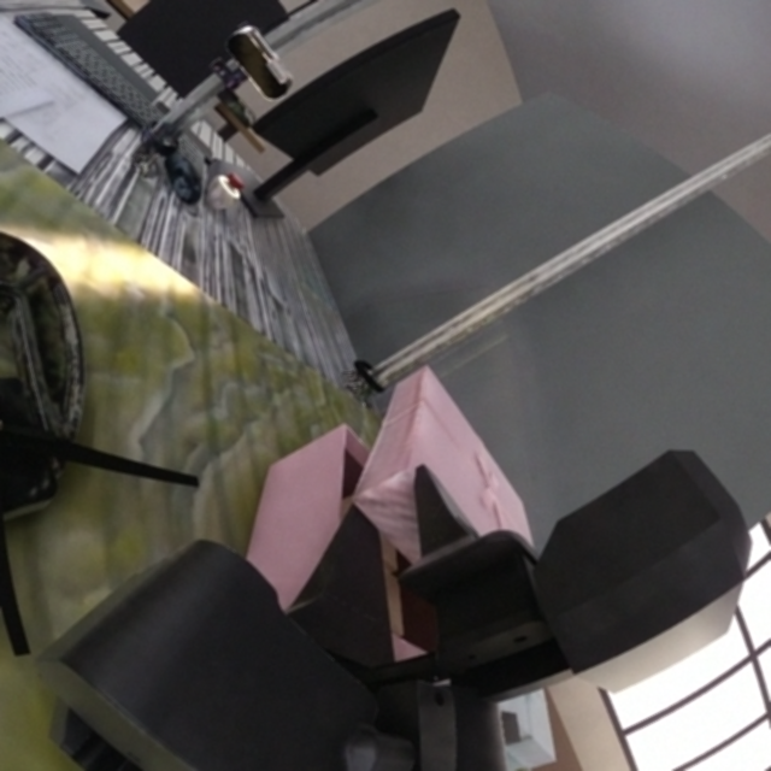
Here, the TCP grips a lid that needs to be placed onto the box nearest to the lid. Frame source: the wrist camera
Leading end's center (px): (450, 513)
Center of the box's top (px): (407, 552)
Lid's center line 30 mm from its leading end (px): (490, 492)
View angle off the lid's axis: 71.2 degrees
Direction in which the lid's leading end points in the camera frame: [-0.79, 0.53, 0.30]
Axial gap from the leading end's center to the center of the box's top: 39.4 mm
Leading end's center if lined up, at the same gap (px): (458, 528)
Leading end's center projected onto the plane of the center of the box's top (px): (399, 537)
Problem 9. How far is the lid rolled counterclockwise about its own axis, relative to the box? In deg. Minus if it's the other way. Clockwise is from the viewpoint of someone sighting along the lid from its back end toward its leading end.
-13.6
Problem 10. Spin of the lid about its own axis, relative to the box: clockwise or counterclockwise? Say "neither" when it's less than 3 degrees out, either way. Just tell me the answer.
Clockwise
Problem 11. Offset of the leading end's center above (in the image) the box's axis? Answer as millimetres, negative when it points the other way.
+11.8
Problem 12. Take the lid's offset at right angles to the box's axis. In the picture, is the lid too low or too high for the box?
It's too high in the picture.
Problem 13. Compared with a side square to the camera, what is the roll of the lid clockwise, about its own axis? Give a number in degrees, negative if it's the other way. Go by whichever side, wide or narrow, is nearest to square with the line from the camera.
-32.8
